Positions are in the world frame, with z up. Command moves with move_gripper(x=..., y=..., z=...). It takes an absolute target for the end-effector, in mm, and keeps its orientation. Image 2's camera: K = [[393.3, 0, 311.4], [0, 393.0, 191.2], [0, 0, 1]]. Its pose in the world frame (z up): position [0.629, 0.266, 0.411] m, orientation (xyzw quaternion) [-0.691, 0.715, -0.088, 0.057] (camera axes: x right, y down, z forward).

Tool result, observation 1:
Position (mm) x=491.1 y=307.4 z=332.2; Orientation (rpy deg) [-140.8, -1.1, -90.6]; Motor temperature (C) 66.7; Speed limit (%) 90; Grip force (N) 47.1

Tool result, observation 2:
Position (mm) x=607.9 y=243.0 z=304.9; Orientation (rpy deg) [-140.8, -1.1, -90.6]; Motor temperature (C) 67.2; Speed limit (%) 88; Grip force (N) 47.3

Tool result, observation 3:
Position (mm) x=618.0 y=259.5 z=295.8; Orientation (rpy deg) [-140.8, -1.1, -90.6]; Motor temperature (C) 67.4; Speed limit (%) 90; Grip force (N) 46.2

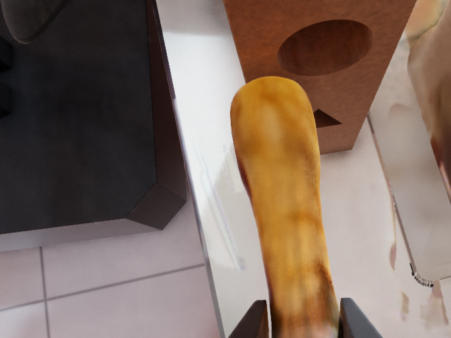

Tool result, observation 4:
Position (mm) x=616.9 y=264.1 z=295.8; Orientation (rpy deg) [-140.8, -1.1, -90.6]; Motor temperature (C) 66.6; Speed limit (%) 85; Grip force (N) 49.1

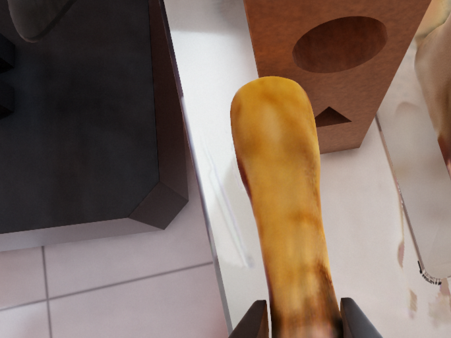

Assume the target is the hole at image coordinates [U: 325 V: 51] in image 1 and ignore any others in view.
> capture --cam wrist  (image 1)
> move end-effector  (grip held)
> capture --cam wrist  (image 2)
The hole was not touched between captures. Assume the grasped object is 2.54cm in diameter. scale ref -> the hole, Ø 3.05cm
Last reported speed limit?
85%
